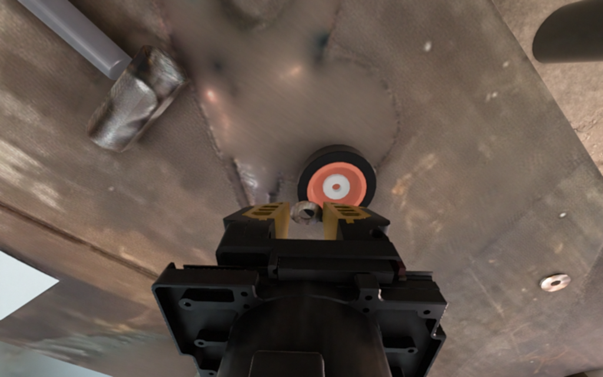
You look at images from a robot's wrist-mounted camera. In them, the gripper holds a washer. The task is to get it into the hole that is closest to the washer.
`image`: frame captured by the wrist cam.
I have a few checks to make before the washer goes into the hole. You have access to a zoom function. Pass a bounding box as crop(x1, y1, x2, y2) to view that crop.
crop(230, 120, 410, 300)
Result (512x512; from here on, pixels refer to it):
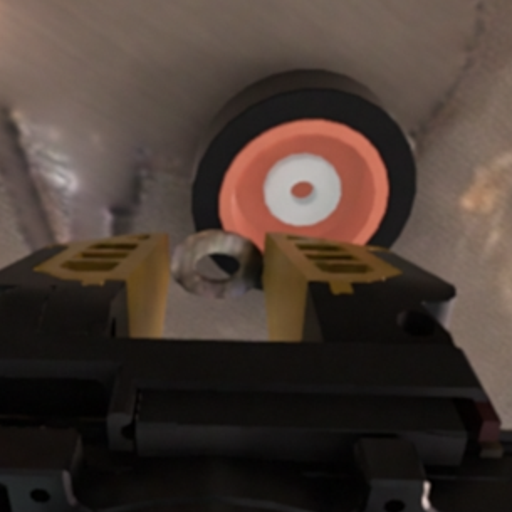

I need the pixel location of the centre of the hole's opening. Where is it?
(303, 202)

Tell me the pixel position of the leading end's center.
(217, 263)

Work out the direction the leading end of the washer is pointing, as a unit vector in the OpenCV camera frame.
[0.03, -0.65, 0.76]

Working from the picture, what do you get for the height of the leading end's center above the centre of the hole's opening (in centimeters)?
2.1 cm

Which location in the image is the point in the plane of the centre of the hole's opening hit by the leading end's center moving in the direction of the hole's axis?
(218, 224)

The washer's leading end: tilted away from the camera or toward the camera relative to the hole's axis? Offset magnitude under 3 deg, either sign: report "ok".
toward

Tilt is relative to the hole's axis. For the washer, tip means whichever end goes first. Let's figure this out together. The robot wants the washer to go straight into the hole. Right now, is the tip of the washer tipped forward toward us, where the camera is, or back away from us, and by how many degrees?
Forward toward us, 12 degrees.

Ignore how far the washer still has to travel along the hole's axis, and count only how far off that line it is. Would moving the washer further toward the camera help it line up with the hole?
Yes

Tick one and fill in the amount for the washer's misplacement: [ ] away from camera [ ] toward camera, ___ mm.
Away from camera, 5 mm

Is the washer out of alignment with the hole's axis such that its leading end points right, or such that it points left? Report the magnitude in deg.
right, 2 deg

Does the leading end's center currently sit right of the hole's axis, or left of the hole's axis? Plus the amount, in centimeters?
left, 2.7 cm

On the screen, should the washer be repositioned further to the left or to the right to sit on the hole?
It should be repositioned further to the right.

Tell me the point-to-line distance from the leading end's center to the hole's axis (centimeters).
2.7 cm
